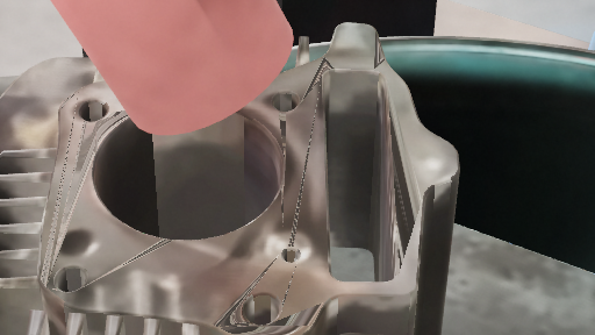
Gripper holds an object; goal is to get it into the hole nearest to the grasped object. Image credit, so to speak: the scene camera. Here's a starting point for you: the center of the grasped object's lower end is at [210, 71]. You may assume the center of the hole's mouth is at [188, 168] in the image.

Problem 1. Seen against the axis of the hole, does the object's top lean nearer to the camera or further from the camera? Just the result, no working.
Further
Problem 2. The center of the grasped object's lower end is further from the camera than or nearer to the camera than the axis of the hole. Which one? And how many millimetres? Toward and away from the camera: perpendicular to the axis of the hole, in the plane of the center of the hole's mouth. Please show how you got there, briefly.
Lower end at [210, 71], hole at [188, 168]
Gap along the axis ≈ 21.0 mm
Pushed straight in, it lands at [212, 130]
Its miss has a component of 36.5 px further from the camera
Scale that way ≈ 2.77 px/mm
Offset = 36.5 / 2.77 = 13.2 mm
So: 13.2 mm further
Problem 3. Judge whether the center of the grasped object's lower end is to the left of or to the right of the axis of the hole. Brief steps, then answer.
Lower end at [210, 71], hole at [188, 168]
Gap along the axis ≈ 21.0 mm
Pushed straight in, it lands at [212, 130]
Its miss has a component of 25.2 px to the right
Scale that way ≈ 3.91 px/mm
Offset = 25.2 / 3.91 = 6.4 mm
So: Right
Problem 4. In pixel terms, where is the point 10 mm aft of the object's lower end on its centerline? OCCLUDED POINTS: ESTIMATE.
[191, 41]
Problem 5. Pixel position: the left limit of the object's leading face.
[129, 107]
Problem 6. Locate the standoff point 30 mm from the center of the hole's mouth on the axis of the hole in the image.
[184, 81]
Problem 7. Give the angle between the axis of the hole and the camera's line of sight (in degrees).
44
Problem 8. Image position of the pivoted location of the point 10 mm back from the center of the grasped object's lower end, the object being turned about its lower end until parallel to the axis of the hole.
[209, 41]
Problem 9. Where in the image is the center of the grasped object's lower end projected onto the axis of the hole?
[185, 108]
